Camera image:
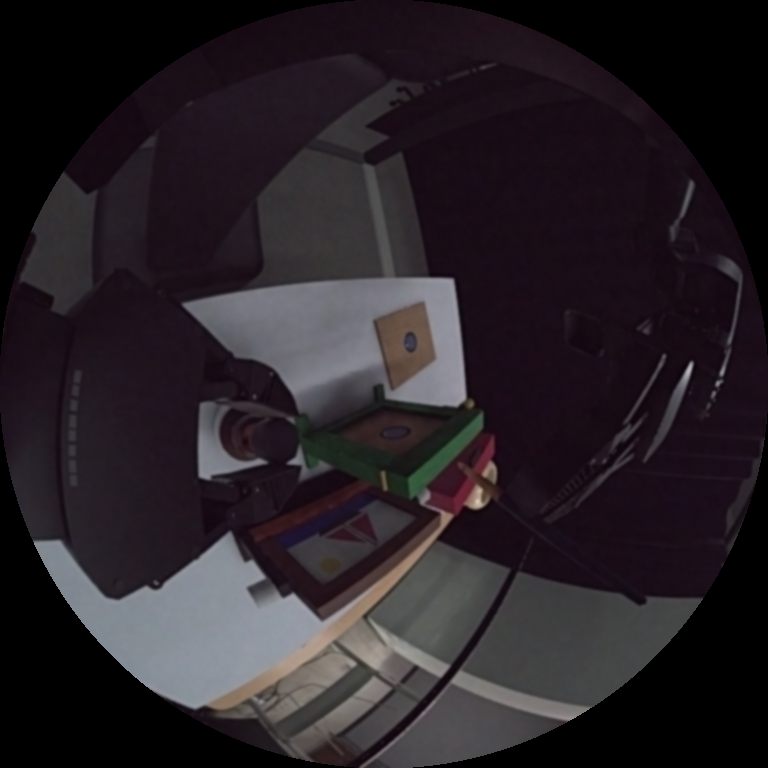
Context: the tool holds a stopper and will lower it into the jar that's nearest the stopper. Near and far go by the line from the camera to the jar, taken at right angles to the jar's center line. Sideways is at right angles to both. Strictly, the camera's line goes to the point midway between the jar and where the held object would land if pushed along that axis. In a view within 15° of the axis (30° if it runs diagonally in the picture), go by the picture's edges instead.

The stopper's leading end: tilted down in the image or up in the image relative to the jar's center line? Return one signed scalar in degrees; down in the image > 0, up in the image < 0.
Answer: 20

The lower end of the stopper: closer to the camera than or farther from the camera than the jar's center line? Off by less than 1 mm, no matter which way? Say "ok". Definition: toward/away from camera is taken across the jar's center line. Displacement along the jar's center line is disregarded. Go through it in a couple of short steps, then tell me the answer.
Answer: Leading end at (258,440), jar at (256,437)
Gap along the axis ≈ 10.4 mm
Pushed straight in, it lands at (253,437)
Its miss has a component of 2.6 px closer to the camera
Scale that way ≈ 1.15 px/mm
Offset = 2.6 / 1.15 = 2.3 mm
So: Closer

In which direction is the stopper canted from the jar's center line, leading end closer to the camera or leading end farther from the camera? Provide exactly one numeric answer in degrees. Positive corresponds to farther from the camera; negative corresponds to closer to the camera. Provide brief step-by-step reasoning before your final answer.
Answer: Leading end at (258,440)
20 mm back along its center line: (275,440)
If it were straight, that would be at (268,447)
The difference has a component of 3.4 px farther from the camera
At about 1.27 px/mm, that's 3.4 / 1.27 = 2.7 mm
Its tail end leans asin(2.7 / 20) = 8° that way, so its leading end points closer to the camera
So: -8

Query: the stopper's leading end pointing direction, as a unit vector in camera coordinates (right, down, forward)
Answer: [-0.91, 0.13, 0.40]

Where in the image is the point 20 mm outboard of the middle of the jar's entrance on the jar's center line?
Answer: (266,444)
